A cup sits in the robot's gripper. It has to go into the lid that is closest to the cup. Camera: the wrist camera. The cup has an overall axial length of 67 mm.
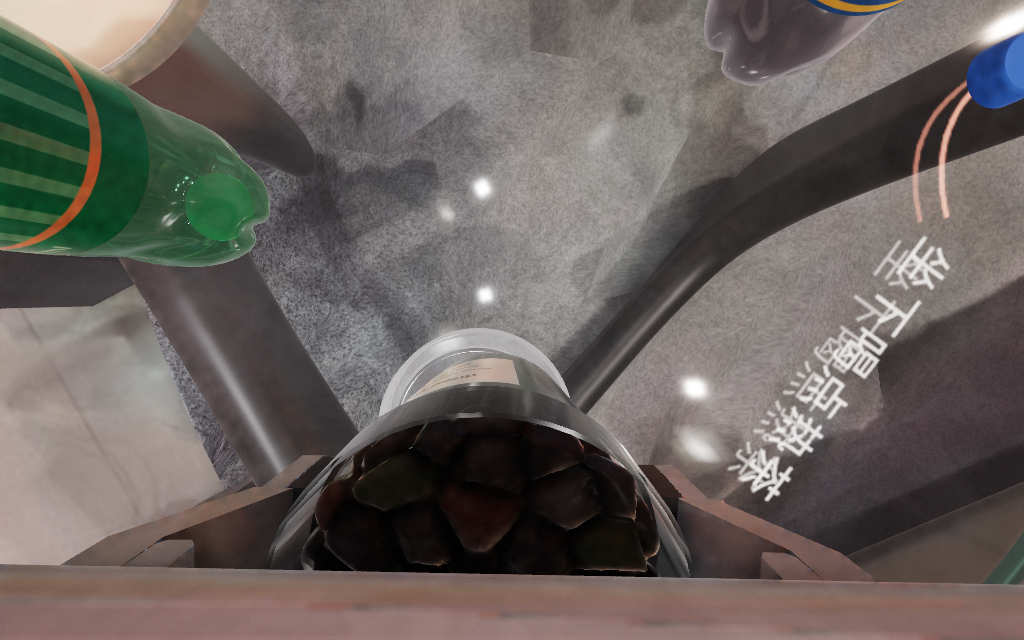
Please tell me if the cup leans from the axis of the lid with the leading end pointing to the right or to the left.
left
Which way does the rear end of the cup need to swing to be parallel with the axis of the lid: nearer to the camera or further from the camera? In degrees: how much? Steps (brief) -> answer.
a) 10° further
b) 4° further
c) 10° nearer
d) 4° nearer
If it were straight, the cup would be seen about 21° from end-on
It's seen about 25° from end-on
Its rear end leans 25 - 21 = 4° further from the camera, so its leading end points nearer to the camera
=> d
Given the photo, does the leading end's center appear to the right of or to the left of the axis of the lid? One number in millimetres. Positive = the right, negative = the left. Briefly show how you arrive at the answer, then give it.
Leading end at (494, 425), lid at (476, 431)
Gap along the axis ≈ 2.9 mm
Pushed straight in, it lands at (494, 422)
Its miss has a component of 16.0 px to the right
Scale that way ≈ 2.88 px/mm
Offset = 16.0 / 2.88 = 5.6 mm
=> +5.6
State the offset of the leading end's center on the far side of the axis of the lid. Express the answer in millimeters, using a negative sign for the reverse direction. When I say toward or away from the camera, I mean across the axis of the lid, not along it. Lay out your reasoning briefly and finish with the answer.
Leading end at (494, 425), lid at (476, 431)
Gap along the axis ≈ 2.9 mm
Pushed straight in, it lands at (494, 422)
Its miss has a component of 12.9 px nearer to the camera
Scale that way ≈ 2.82 px/mm
Offset = 12.9 / 2.82 = 4.6 mm
=> -4.6
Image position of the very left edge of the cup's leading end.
(419, 412)
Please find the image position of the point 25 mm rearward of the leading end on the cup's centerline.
(491, 465)
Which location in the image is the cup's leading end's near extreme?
(508, 353)
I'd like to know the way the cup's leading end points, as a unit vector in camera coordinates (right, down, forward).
[-0.02, -0.14, 0.99]
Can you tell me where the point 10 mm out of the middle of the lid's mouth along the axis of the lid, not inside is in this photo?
(473, 443)
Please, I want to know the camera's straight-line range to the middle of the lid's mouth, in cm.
12.9 cm
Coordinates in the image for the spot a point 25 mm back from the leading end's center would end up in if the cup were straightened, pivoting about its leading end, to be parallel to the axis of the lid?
(490, 459)
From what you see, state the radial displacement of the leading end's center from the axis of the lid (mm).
7.2
